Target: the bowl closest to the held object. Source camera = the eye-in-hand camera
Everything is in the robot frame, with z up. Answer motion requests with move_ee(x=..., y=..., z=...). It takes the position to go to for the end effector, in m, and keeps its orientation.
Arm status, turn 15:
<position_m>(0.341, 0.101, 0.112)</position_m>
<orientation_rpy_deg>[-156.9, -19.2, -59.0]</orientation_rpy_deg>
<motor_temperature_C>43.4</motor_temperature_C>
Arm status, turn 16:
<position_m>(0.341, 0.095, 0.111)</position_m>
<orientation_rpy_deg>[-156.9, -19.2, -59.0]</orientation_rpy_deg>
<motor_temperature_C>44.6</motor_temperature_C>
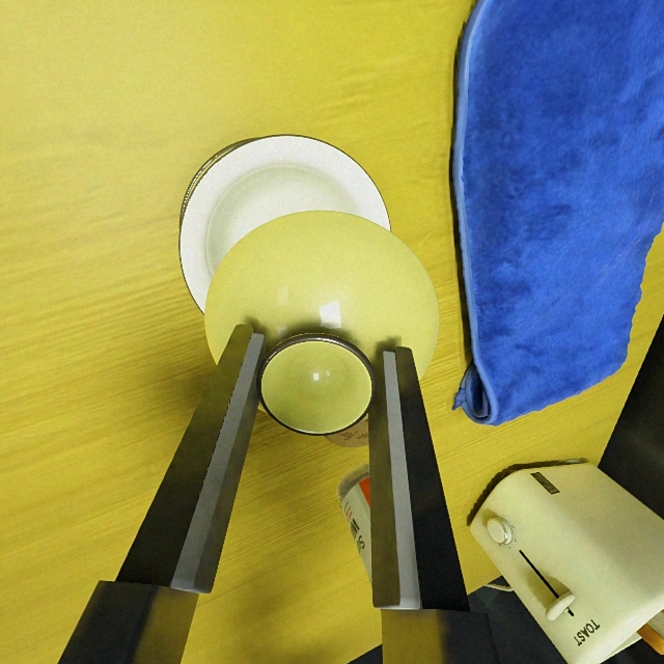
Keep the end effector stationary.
move_ee(x=0.341, y=0.095, z=0.111)
